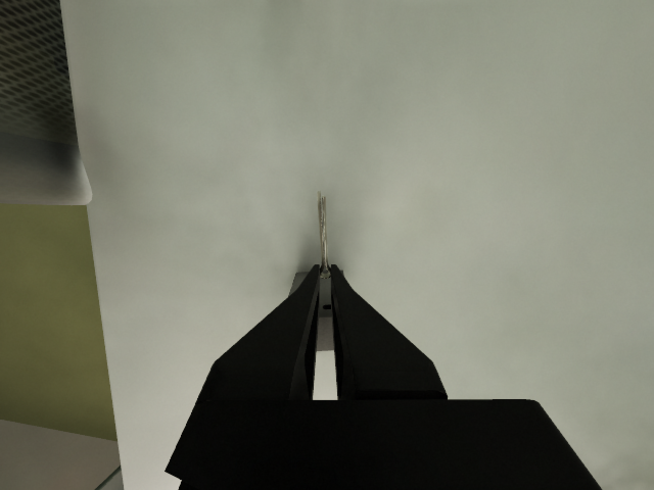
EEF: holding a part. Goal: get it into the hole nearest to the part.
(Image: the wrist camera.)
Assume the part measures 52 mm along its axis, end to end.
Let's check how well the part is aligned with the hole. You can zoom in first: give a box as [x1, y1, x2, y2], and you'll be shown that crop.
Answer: [280, 230, 390, 340]
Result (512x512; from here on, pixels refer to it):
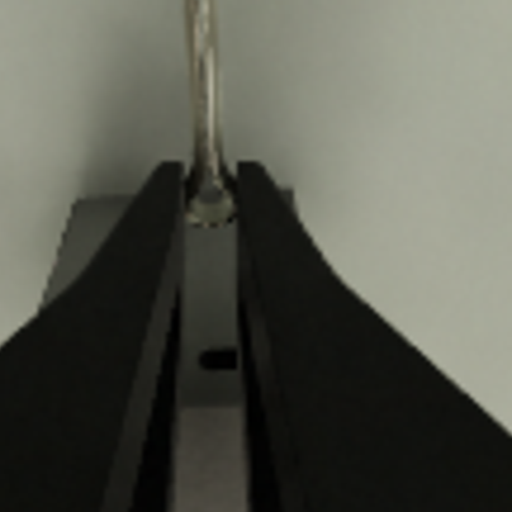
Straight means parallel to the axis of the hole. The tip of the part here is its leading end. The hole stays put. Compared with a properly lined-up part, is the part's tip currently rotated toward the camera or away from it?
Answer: The tip is rotated 14° away from the camera.
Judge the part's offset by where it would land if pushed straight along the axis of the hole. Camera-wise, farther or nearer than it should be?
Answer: Farther
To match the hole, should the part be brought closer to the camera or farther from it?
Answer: Closer
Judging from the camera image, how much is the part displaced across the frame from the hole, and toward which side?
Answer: 1.8 mm toward the left
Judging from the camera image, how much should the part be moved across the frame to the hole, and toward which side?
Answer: 1.8 mm toward the right
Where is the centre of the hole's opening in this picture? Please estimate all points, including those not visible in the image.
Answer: (233, 358)
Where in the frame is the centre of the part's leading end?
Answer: (211, 223)
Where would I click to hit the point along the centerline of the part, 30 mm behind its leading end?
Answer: (201, 21)
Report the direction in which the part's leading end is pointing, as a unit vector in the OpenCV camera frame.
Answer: [0.03, 0.85, 0.53]
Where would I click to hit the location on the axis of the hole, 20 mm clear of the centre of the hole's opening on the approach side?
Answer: (225, 224)
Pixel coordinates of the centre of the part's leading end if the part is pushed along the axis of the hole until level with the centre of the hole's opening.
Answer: (219, 352)
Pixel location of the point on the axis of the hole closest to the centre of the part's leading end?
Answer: (225, 229)
